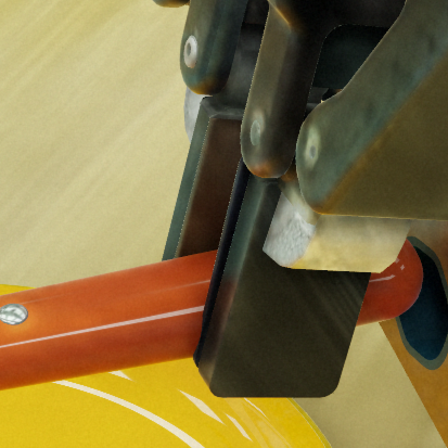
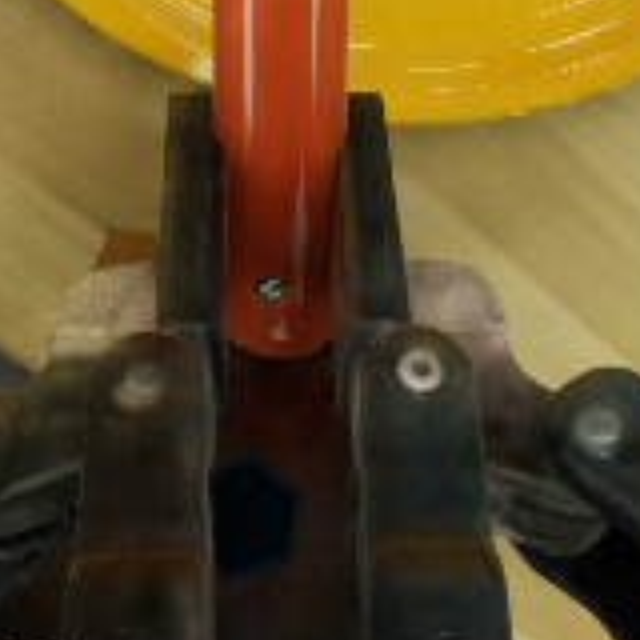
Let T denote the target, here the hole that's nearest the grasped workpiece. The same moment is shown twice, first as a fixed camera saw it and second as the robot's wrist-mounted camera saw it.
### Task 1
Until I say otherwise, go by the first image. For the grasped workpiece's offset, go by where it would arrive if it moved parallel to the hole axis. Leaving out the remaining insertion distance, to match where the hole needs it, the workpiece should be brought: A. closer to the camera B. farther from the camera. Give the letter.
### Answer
B
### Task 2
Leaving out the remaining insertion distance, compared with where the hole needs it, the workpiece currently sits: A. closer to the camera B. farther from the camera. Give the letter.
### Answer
A
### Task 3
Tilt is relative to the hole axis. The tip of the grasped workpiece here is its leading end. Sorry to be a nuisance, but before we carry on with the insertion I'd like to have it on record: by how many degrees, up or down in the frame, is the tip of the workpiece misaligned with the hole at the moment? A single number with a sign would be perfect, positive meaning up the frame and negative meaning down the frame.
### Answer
+8°
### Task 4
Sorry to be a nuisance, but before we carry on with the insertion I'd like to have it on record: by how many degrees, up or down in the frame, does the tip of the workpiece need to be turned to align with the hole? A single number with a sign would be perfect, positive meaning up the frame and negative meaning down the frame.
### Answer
-8°
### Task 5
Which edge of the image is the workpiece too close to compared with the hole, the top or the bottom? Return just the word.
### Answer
top
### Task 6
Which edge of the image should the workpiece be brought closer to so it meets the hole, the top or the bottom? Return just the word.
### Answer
bottom
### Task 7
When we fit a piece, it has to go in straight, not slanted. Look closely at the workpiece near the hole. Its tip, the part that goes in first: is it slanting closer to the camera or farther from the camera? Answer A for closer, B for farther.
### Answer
A
